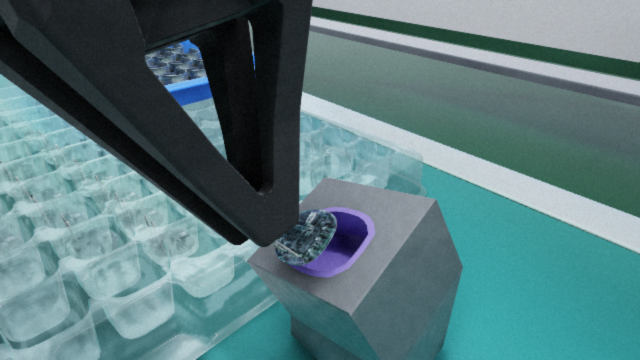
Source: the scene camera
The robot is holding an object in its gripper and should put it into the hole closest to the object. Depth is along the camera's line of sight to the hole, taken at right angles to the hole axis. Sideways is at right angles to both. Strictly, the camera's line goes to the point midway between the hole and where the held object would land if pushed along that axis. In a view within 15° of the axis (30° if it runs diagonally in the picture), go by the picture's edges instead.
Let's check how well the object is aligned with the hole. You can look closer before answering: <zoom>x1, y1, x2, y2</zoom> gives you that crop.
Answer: <zoom>220, 200, 380, 360</zoom>
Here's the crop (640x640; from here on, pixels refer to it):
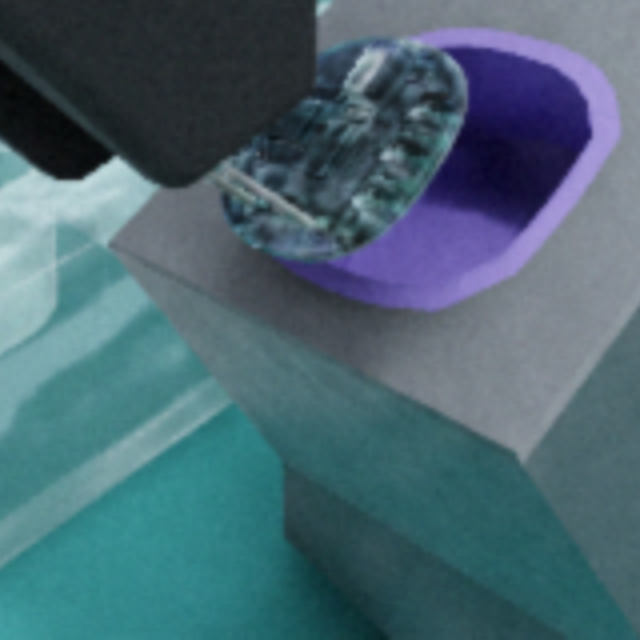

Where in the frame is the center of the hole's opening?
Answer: (431, 156)

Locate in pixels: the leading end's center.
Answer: (344, 146)

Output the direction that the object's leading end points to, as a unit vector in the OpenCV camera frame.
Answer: [0.58, 0.65, 0.49]

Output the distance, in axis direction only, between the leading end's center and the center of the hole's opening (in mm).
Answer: 8.1 mm

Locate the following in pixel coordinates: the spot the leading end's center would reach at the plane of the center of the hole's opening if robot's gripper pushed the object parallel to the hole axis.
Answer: (387, 211)

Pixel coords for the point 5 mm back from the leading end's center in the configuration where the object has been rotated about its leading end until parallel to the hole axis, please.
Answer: (316, 104)

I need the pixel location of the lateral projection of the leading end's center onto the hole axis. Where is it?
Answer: (390, 90)

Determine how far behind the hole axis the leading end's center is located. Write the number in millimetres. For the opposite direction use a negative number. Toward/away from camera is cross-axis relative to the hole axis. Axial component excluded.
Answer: -3.0

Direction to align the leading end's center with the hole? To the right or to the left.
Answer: right

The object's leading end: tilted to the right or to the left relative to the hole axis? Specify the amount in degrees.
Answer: right, 10°
